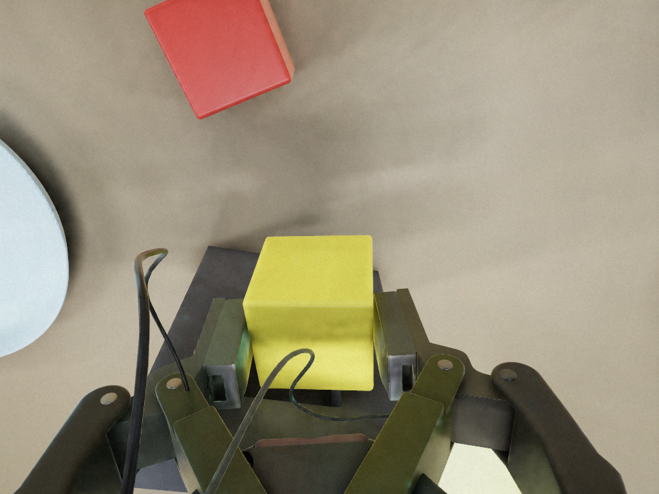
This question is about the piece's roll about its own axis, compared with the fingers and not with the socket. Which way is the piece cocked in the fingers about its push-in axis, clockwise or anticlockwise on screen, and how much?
clockwise, 6.2°

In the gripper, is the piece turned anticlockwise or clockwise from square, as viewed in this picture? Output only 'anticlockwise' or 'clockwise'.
clockwise

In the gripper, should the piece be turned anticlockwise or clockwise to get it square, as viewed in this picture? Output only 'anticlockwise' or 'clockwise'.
anticlockwise

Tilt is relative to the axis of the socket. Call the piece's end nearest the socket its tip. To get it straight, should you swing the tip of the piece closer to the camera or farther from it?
closer

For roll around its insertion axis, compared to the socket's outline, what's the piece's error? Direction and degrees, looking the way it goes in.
Clockwise 5.2°

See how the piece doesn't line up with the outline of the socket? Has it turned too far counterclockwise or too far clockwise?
clockwise

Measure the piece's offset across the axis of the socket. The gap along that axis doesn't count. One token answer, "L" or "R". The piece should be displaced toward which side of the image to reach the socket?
L

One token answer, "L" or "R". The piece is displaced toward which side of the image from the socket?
R

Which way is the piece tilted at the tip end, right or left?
Right

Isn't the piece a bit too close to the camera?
No

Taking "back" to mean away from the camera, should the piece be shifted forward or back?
forward

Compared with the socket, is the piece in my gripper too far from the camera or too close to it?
It's too far from the camera.
